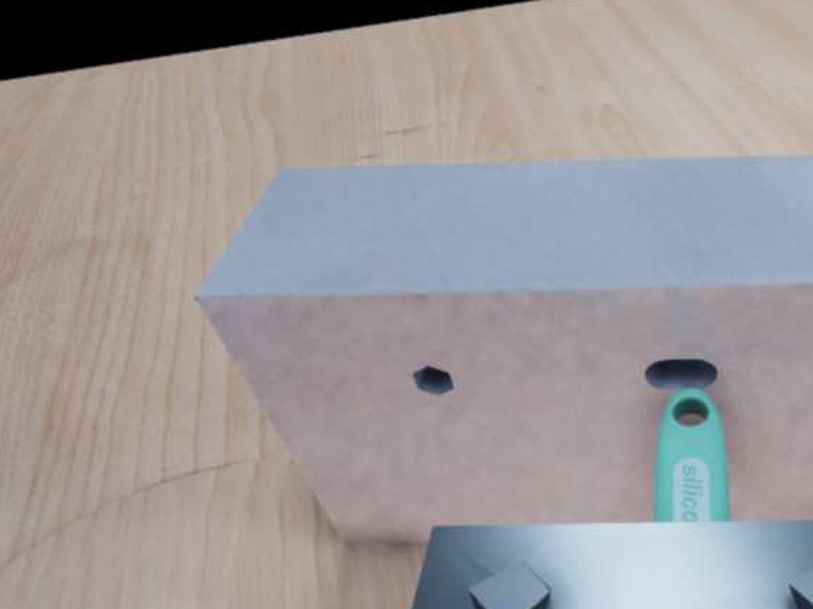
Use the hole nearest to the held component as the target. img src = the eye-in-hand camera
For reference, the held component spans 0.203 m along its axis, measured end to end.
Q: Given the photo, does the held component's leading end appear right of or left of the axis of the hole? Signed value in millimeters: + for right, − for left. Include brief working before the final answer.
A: Leading end at (690, 391), hole at (681, 374)
Gap along the axis ≈ 2.6 mm
Pushed straight in, it lands at (690, 383)
Its miss has a component of 9.1 px right
Scale that way ≈ 4.53 px/mm
Offset = 9.1 / 4.53 = 2.0 mm
Final answer: 2.0

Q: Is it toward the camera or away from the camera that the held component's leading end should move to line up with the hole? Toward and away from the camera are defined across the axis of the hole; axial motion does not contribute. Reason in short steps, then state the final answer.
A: Leading end at (690, 391), hole at (681, 374)
Gap along the axis ≈ 2.6 mm
Pushed straight in, it lands at (690, 383)
Its miss has a component of 8.6 px away from the camera
Scale that way ≈ 3.26 px/mm
Offset = 8.6 / 3.26 = 2.6 mm
Final answer: toward

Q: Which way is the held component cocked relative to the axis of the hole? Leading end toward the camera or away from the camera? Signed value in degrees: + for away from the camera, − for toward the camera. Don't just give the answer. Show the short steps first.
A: Leading end at (690, 391)
20 mm back along its center line: (691, 466)
If it were straight, that would be at (692, 461)
The difference has a component of 5.9 px away from the camera
At about 3.15 px/mm, that's 5.9 / 3.15 = 1.9 mm
Its tail end leans asin(1.9 / 20) = 5° that way, so its leading end points toward the camera
Final answer: -5
